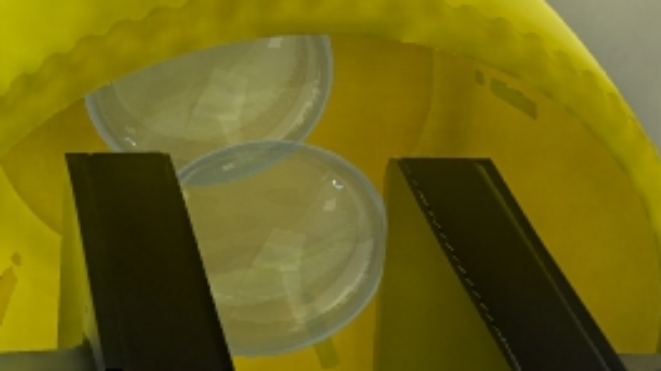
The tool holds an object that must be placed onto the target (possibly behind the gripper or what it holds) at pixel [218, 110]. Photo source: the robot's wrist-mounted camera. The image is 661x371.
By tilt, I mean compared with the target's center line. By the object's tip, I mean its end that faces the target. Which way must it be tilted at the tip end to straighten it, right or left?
left
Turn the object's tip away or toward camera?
away
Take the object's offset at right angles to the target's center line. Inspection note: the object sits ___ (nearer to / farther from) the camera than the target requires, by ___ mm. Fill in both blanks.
Farther from, 2.5 mm
